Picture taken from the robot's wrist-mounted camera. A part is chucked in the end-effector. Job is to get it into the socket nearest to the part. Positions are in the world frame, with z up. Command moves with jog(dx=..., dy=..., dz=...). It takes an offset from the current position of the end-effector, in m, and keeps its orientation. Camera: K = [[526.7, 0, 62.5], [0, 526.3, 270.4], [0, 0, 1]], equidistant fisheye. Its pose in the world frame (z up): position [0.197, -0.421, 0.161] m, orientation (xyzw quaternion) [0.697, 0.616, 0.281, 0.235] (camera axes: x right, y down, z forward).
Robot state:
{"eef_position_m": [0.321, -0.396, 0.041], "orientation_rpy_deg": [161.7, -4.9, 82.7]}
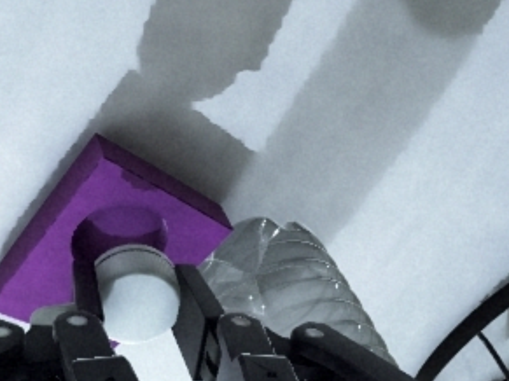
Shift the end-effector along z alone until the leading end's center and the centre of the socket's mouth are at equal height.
jog(dx=0.000, dy=0.000, dz=-0.022)

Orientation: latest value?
[161.7, -4.9, 82.7]

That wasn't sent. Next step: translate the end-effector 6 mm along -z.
jog(dx=0.000, dy=0.000, dz=-0.006)
